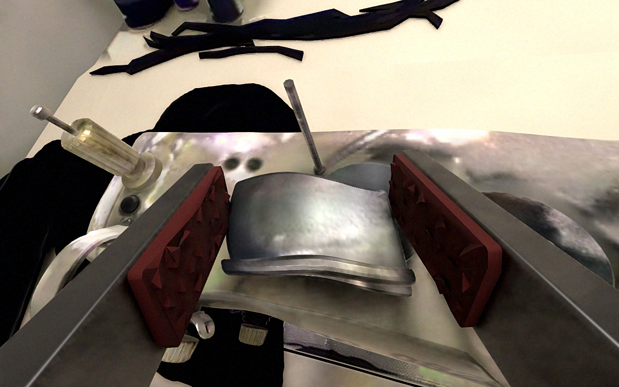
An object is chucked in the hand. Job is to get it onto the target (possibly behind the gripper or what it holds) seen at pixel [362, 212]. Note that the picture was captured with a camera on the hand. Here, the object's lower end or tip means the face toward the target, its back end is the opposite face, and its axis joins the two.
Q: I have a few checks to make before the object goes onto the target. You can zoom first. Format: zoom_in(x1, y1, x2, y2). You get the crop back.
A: zoom_in(130, 47, 470, 387)
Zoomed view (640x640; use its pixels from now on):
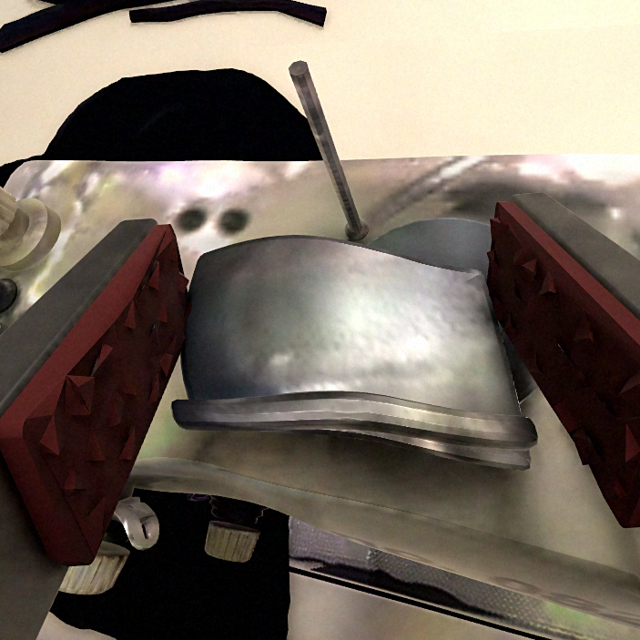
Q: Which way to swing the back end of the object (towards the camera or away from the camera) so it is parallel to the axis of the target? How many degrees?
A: 2° towards
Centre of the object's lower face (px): (347,335)
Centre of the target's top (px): (437,311)
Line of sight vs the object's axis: 22°
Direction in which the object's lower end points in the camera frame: [0.03, 0.49, 0.87]
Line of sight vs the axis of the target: 19°
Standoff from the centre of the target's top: 14.4 mm
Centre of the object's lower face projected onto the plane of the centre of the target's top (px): (364,358)
